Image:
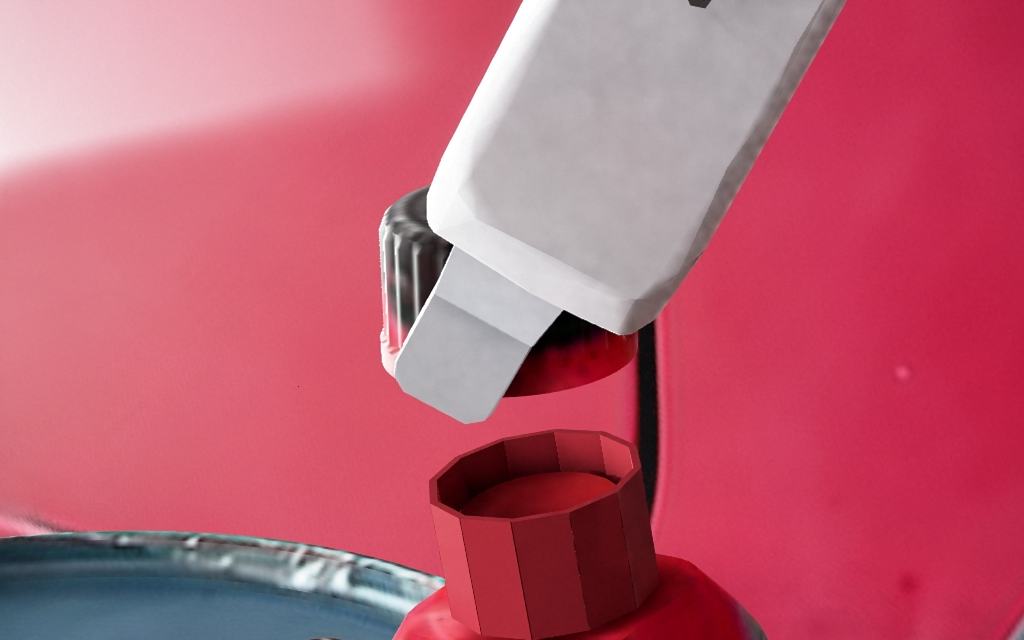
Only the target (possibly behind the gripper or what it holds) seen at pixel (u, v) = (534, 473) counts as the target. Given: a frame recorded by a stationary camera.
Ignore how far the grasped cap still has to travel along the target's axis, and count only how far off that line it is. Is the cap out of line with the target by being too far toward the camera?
No
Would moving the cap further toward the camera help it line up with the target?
Yes
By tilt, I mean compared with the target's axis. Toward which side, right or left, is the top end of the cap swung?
right
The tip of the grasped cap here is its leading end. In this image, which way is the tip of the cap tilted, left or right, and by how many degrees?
Left, 6.2 degrees
